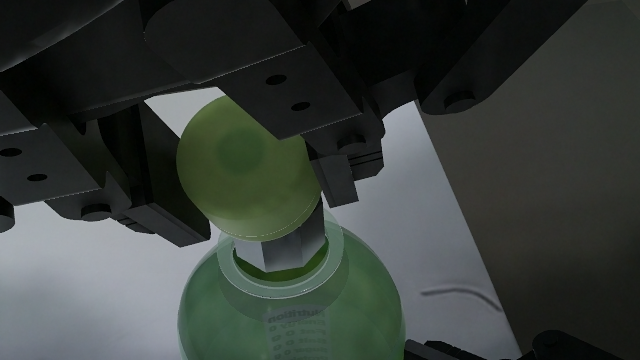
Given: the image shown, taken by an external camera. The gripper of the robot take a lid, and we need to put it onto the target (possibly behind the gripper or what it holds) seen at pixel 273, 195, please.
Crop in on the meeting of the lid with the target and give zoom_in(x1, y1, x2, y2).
zoom_in(150, 40, 400, 290)
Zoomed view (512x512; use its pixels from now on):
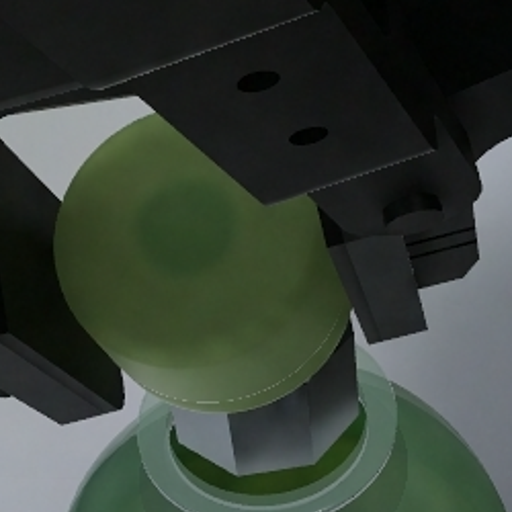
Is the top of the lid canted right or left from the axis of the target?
Left
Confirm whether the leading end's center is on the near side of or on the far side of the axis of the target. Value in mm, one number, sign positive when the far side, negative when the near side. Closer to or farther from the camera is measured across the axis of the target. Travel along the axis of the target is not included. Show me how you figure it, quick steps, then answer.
Leading end at (226, 286), target at (253, 318)
Gap along the axis ≈ 8.3 mm
Pushed straight on, it lands at (233, 336)
Its miss has a component of 15.0 px to the near side
Scale that way ≈ 6.29 px/mm
Offset = 15.0 / 6.29 = 2.4 mm
Answer: -2.4
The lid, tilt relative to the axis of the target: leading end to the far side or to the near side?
Far side
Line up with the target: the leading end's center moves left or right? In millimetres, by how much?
2.6 mm right
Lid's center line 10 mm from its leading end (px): (204, 255)
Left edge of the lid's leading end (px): (100, 312)
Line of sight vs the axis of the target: 43°
